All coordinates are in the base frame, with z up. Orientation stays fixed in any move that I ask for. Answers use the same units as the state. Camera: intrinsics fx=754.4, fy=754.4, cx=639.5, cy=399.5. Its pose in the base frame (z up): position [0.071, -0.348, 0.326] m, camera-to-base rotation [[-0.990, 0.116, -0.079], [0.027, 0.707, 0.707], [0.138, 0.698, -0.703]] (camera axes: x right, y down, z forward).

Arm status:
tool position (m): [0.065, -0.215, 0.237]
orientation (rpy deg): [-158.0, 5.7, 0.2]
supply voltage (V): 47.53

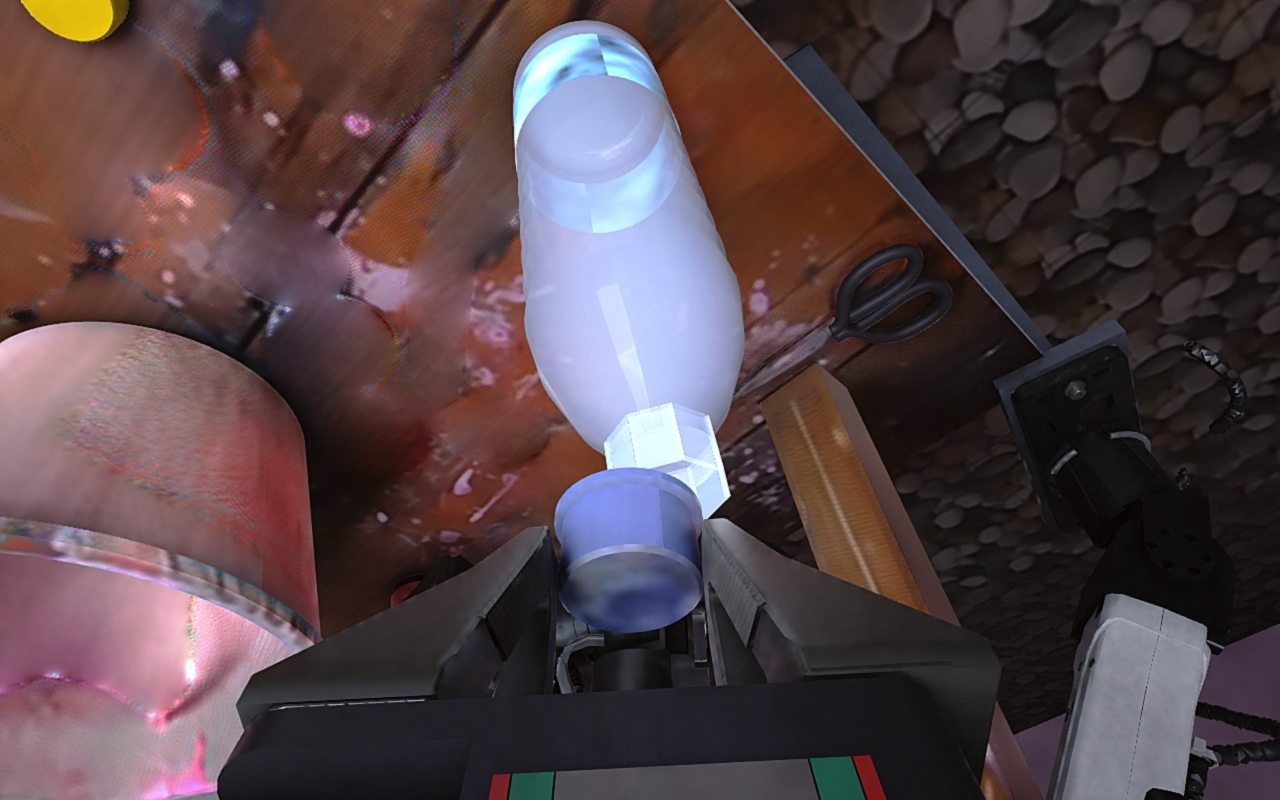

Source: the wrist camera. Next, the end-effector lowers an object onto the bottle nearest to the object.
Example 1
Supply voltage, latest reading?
47.53 V
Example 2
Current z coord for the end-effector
0.237 m
